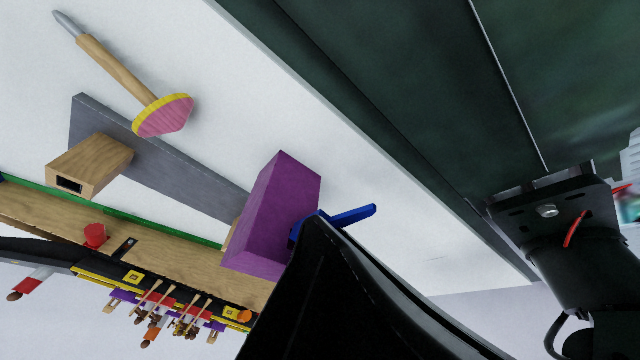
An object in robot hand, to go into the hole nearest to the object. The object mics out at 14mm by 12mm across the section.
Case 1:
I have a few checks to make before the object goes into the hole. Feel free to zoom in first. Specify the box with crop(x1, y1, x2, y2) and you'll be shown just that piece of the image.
crop(270, 170, 380, 280)
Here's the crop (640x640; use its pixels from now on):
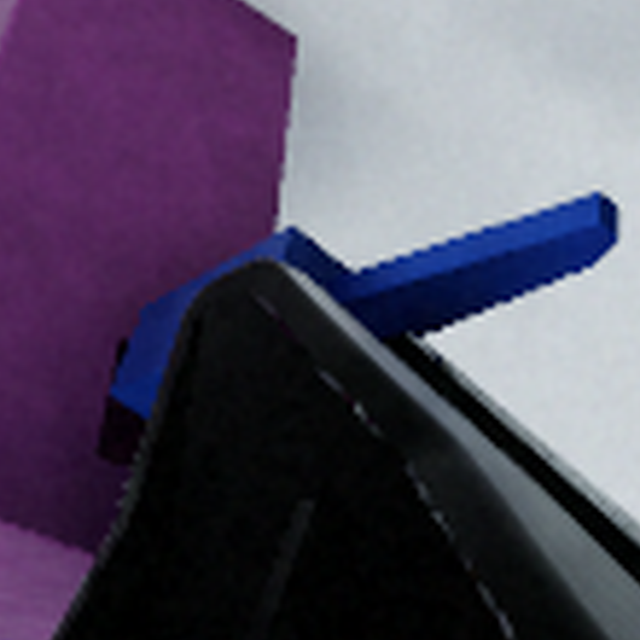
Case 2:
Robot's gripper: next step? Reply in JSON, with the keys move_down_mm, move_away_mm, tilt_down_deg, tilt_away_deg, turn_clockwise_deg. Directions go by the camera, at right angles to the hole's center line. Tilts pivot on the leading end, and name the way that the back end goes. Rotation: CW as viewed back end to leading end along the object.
{"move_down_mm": 3.6, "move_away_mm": 0.1, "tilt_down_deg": -1, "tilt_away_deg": 0, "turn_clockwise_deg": -10}
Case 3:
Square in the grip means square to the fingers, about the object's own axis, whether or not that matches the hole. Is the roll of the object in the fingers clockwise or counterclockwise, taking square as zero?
Clockwise
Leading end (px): (172, 381)
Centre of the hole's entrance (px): (165, 419)
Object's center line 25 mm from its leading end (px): (317, 312)
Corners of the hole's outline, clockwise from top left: (119, 337), (227, 387), (212, 503), (94, 456)
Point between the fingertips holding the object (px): (367, 267)
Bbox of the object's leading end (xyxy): [107, 306, 231, 458]
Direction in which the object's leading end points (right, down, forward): [-0.65, 0.46, 0.61]
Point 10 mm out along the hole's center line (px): (217, 394)
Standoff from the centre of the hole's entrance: 3.9 mm
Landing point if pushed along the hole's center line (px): (153, 391)
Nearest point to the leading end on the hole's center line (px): (185, 409)
